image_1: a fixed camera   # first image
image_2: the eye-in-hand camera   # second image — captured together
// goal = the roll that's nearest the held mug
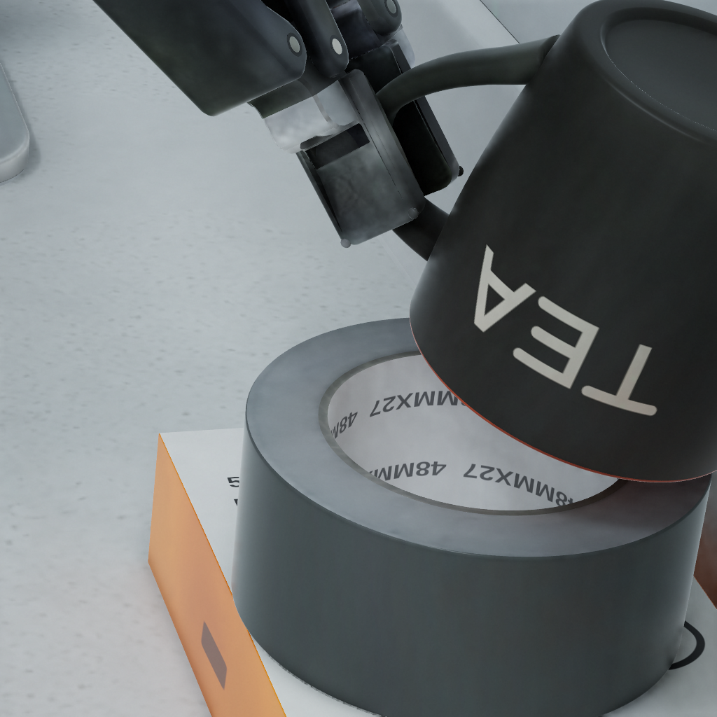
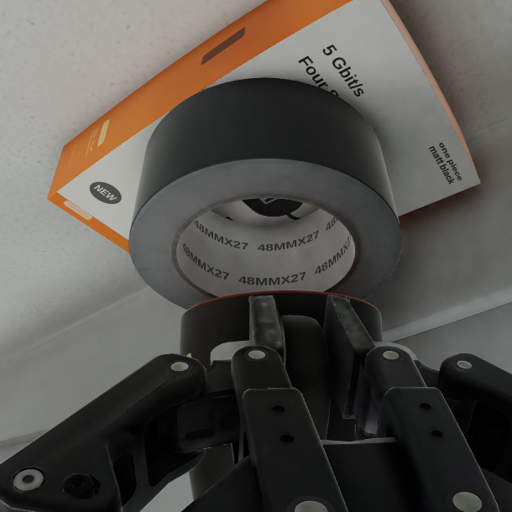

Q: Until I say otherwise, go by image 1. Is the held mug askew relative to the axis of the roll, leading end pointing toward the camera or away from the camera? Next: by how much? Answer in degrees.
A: 3 degrees away
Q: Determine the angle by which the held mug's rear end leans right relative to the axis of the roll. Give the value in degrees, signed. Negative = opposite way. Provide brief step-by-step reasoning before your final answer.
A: Leading end at [576, 369]
50 mm back along its center line: [655, 202]
If it were straight, that would be at [605, 184]
The difference has a component of 52.0 px right
At about 4.25 px/mm, that's 52.0 / 4.25 = 12.2 mm
Its rear end leans asin(12.2 / 50) = 14° that way, so its leading end points left
Answer: 14
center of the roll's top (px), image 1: [480, 427]
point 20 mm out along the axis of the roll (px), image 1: [490, 357]
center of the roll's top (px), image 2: [265, 258]
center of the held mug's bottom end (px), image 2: [281, 320]
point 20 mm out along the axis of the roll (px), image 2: [266, 298]
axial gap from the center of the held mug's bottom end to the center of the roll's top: 18.9 mm
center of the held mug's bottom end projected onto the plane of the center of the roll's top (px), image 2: [280, 284]
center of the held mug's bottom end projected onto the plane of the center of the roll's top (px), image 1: [565, 435]
